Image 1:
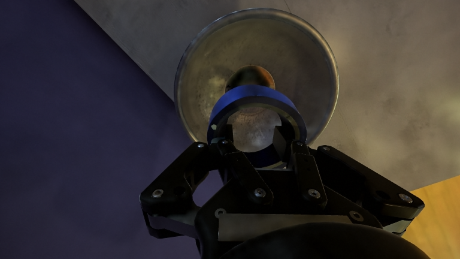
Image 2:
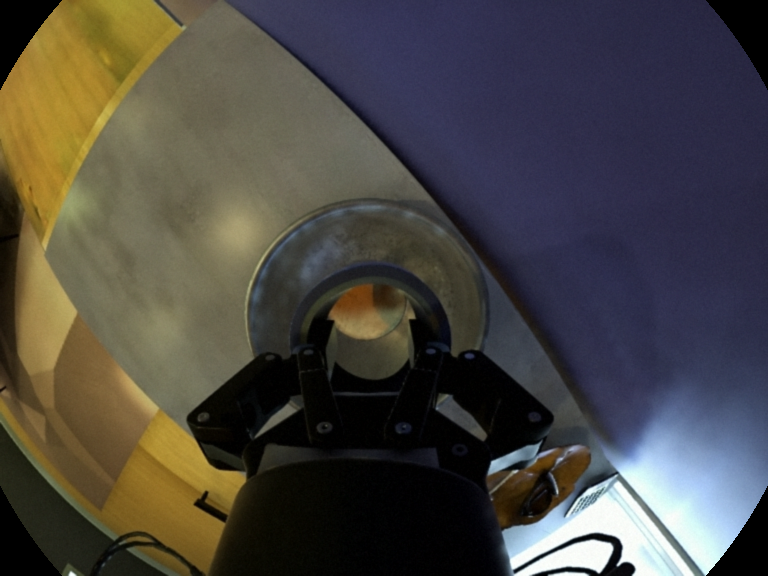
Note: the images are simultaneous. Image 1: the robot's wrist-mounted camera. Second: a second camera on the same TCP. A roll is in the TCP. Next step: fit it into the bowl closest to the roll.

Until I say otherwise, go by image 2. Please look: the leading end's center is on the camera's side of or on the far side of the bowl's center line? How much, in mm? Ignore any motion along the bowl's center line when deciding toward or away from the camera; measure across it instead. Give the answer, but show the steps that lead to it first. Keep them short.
Image 2: leading end at (371, 336), bowl at (370, 331)
Image 1: leading end at (252, 127), bowl at (252, 107)
Let g be the gap along the axis, d the offset away from image 2's camera, and s the offset to the right in image 2
s ≈ 0.8 mm
In image 2 it looks 3.4 mm out along the axis: 0.38 g + 0.92 d = 3.4
In image 1 it looks 21.6 mm out along the axis: 0.37 g - 0.92 d - 0.15 s = 21.6
Solving: g = 33.5 mm, d = -10.1 mm
So: 10.1 mm to the camera's side

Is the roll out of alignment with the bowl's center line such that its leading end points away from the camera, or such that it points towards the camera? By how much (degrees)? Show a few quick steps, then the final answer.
If it were straight, the roll would be seen about 24° from end-on
It's seen about 19° from end-on
Its rear end leans 24 - 19 = 5° towards the camera, so its leading end points away from the camera
So: 5° away
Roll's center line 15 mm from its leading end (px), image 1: (253, 135)
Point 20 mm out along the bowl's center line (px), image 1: (253, 114)
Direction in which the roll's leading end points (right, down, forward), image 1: [0.06, -0.56, 0.83]
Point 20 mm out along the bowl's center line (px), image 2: (371, 342)
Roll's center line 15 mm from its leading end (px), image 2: (372, 344)
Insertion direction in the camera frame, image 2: [-0.09, -0.24, 0.97]
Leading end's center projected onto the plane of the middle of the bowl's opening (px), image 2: (369, 319)
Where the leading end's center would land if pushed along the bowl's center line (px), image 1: (251, 115)
